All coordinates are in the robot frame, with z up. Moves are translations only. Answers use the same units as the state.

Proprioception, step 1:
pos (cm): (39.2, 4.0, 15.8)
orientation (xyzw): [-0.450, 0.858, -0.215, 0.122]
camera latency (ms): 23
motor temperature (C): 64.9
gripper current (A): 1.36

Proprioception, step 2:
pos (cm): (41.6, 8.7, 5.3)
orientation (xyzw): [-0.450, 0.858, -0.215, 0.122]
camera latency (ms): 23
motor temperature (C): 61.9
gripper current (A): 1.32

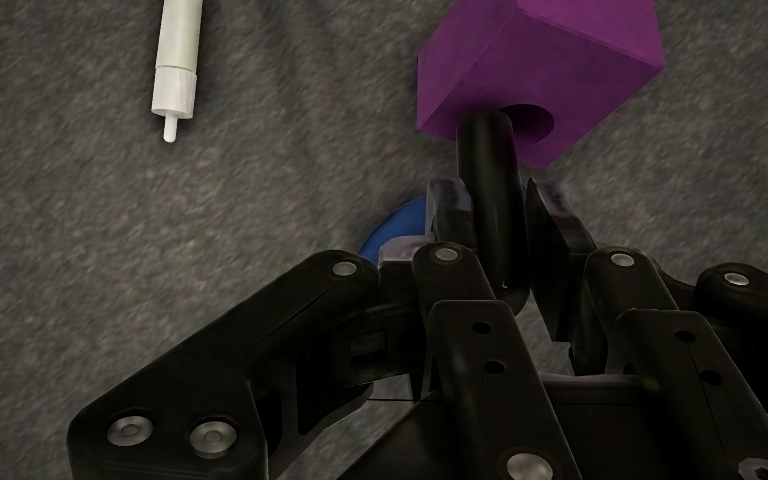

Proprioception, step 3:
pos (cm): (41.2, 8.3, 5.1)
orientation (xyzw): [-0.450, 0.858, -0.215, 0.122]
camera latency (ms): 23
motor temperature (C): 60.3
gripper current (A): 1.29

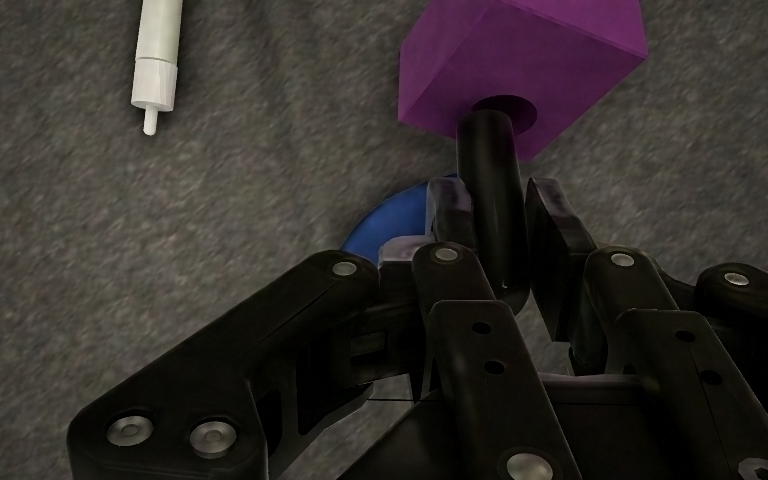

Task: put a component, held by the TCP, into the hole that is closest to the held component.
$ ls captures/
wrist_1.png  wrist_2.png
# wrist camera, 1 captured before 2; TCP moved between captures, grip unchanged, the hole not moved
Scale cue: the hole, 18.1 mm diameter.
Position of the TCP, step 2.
(41.6, 8.7, 5.3)
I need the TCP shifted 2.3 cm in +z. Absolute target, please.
(41.2, 8.3, 7.4)
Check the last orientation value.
[-0.450, 0.858, -0.215, 0.122]
